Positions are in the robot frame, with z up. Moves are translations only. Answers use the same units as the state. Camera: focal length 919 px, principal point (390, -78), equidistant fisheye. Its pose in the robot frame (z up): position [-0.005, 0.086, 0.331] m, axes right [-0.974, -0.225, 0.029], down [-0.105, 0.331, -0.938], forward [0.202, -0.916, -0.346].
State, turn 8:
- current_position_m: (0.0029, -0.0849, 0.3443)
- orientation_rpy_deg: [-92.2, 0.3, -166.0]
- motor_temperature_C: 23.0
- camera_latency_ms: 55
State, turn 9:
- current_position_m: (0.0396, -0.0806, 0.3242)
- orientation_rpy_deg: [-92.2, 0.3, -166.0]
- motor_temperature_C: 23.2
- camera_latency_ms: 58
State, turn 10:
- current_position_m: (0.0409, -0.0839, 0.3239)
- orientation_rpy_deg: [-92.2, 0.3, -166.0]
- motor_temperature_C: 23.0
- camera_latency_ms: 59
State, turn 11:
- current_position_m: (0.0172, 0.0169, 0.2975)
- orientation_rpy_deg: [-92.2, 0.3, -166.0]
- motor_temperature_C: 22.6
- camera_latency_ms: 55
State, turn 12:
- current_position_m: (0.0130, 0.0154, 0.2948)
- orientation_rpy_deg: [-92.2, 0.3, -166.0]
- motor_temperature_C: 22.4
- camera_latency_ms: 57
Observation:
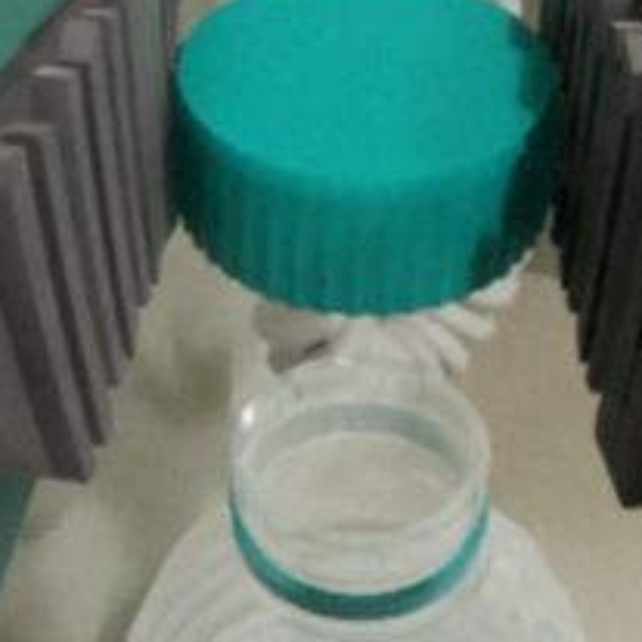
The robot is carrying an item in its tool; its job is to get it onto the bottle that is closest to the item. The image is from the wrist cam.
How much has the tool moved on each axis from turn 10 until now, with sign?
(-0.0279, 0.0993, -0.0291)

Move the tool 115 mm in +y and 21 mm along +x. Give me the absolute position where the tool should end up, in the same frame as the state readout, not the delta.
(0.0340, 0.1304, 0.2948)

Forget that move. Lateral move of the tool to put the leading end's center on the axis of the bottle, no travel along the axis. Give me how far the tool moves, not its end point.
(-0.0002, 0.0006, 0.0000)
